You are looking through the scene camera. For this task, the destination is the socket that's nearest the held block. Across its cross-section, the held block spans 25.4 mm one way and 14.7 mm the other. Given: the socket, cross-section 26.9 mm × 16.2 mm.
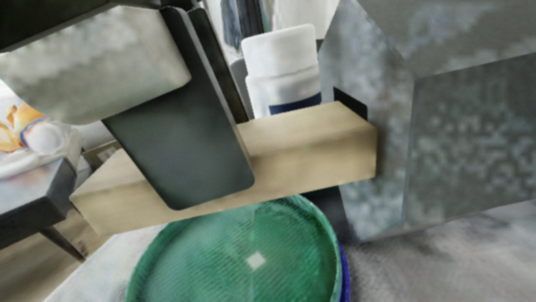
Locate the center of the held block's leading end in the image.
(355, 134)
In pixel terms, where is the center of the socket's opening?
(348, 117)
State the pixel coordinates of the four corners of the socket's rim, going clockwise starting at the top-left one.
(333, 86), (367, 105), (367, 157), (335, 125)
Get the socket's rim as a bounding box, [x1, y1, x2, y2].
[333, 86, 367, 157]
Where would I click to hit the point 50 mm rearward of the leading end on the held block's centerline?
(194, 170)
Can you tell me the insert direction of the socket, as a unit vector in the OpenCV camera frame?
[0.98, -0.22, -0.02]
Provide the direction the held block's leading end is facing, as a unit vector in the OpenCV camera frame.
[0.98, -0.22, 0.00]
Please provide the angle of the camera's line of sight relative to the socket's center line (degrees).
70 deg
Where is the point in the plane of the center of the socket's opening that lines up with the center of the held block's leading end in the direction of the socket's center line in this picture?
(361, 133)
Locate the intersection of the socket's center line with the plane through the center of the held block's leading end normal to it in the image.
(343, 119)
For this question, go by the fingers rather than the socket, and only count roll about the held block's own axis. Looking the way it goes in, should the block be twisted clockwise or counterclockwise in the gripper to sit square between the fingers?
It should be twisted clockwise in the gripper.
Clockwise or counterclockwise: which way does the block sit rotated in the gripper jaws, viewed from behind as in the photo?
Counterclockwise
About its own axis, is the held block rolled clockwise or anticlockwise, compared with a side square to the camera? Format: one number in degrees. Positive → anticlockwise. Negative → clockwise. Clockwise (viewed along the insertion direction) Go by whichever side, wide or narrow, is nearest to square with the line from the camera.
-29
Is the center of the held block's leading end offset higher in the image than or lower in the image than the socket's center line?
lower
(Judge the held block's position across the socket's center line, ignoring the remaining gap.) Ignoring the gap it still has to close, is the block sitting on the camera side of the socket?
Yes
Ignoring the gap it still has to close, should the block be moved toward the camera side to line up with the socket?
No
